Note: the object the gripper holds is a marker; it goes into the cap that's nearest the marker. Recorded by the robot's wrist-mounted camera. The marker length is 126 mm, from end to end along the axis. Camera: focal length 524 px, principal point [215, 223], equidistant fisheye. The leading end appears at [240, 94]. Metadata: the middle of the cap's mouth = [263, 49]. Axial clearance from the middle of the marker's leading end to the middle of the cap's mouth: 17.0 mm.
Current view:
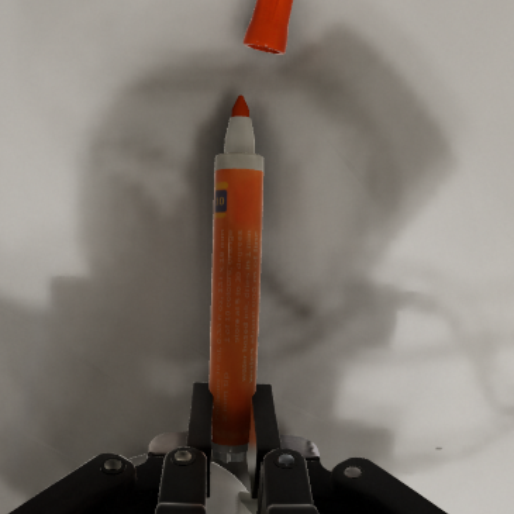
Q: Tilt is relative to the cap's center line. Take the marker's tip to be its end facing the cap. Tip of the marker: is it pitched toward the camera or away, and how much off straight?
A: Away, 14.9°
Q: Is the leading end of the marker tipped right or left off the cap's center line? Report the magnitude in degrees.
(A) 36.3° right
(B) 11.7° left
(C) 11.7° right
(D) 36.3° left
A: B
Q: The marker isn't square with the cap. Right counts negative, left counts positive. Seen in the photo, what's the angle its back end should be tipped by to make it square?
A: 11.7°
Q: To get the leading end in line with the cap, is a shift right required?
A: yes
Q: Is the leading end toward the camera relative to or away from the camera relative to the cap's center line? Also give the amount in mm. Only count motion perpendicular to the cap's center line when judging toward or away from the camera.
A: Hard to tell from this view: probably between 8.0 mm toward and 8.0 mm away. I'd look again from closer, or from another side.
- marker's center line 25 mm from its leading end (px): [239, 166]
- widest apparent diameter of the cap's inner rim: 33 px
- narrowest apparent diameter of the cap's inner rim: 4 px
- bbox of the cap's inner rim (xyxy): [247, 44, 279, 53]
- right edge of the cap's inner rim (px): [279, 53]
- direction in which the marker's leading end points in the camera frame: [0.03, -1.00, 0.04]
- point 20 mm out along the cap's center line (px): [250, 105]
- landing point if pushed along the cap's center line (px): [252, 47]
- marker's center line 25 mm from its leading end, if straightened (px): [224, 164]
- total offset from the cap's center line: 4.6 mm
